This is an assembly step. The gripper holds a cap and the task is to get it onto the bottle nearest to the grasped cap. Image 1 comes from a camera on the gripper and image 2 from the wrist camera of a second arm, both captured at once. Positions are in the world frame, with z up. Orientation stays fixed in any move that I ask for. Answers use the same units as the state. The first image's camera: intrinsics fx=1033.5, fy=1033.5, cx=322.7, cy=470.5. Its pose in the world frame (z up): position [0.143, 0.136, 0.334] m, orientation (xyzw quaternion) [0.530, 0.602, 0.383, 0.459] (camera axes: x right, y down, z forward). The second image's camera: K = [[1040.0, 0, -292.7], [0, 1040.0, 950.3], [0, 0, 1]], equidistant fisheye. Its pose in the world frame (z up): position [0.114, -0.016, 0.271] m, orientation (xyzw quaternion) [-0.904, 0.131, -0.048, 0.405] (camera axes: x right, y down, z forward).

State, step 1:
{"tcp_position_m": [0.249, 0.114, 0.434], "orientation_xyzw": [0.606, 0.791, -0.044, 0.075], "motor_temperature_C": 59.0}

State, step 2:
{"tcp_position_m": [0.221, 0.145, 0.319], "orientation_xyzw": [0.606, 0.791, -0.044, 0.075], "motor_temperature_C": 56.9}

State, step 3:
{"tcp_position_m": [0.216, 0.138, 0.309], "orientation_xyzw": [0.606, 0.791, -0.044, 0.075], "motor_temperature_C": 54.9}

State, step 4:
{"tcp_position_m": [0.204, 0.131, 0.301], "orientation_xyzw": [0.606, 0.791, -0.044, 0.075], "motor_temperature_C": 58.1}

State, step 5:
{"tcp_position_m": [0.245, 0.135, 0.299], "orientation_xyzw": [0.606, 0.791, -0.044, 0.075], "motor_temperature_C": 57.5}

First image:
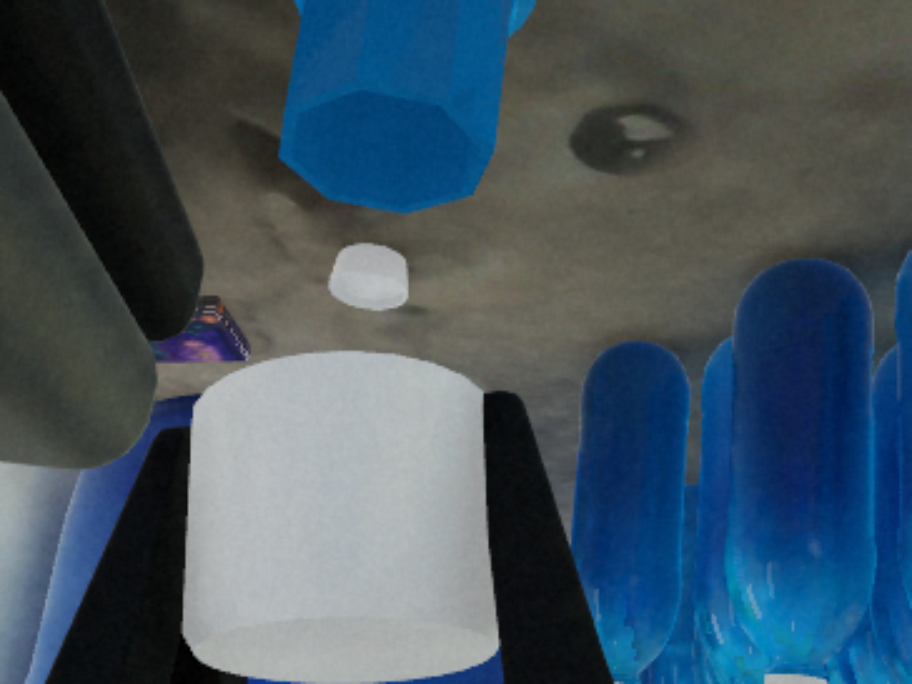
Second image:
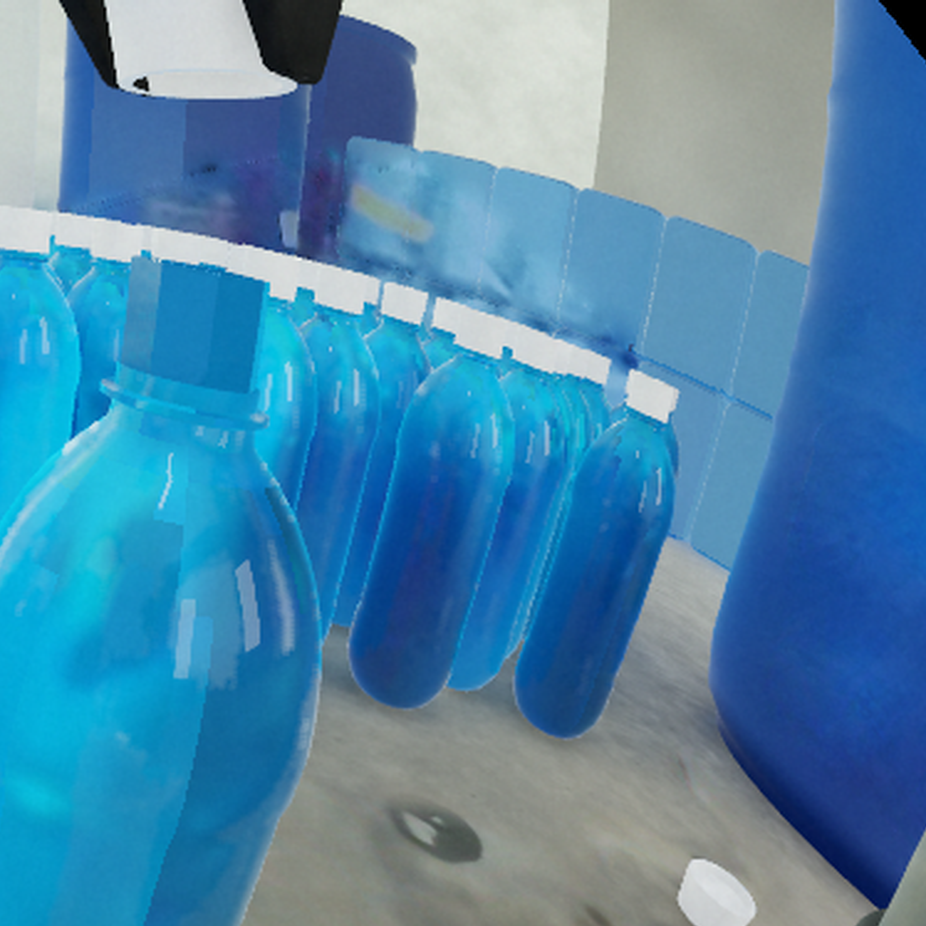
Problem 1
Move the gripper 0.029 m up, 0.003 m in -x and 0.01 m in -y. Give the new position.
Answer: [0.242, 0.125, 0.328]
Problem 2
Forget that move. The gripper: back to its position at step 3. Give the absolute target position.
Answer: [0.216, 0.138, 0.309]
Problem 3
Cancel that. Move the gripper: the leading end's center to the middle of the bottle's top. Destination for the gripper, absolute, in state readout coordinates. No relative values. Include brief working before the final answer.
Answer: Now at [0.245, 0.135, 0.299]
Move by [0.002, 0.000, -0.034]
x: 0.245 + 0.002 = 0.247
y: 0.135 + 0.000 = 0.135
z: 0.299 - 0.034 = 0.265
Answer: [0.247, 0.135, 0.265]
